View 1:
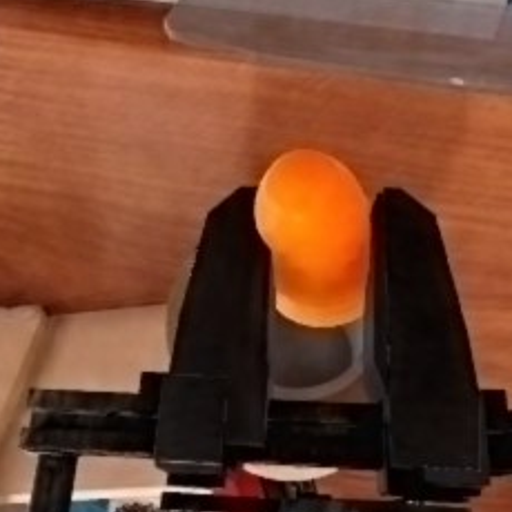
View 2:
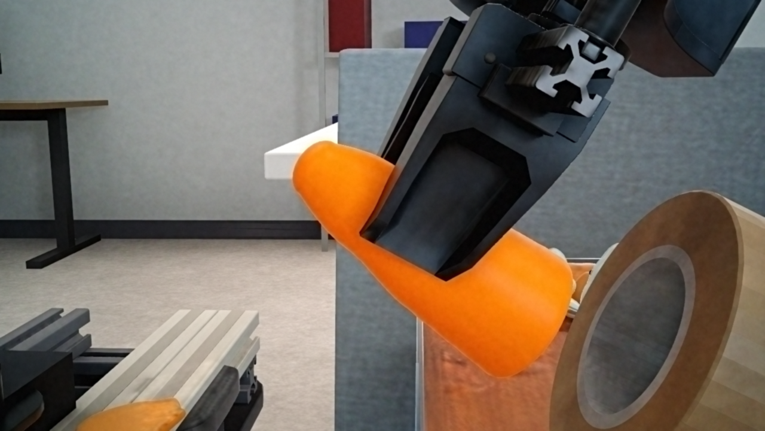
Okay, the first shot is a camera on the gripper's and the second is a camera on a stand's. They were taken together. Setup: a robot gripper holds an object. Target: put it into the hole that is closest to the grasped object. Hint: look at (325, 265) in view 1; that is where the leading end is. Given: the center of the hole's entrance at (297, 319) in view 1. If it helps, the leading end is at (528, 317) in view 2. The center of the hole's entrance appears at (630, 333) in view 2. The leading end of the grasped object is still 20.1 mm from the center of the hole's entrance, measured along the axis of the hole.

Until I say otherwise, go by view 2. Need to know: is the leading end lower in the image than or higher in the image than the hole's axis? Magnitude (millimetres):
6.4 mm lower
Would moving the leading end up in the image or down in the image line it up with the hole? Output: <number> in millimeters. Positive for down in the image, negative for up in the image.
-6.4
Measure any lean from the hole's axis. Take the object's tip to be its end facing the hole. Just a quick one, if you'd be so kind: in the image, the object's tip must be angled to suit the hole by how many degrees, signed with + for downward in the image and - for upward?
-6°
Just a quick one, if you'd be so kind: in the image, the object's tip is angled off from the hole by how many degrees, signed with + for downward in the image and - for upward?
+6°
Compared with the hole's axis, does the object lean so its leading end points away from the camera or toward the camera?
Away
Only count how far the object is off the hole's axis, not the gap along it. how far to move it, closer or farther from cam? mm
closer, 6.6 mm
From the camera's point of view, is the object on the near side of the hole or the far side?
The far side.
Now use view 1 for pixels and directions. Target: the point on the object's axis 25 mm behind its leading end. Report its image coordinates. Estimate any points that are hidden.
(315, 233)
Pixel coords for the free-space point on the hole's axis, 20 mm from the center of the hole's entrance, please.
(300, 292)
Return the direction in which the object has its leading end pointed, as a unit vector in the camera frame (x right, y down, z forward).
[0.16, 0.32, 0.93]
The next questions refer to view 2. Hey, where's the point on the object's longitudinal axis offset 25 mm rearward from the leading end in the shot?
(438, 261)
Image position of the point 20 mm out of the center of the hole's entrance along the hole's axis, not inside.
(549, 294)
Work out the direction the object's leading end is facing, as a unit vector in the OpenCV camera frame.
[0.82, 0.51, 0.26]
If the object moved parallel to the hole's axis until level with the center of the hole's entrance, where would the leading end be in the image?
(606, 354)
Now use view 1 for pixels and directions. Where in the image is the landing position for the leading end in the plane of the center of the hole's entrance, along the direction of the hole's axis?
(319, 294)
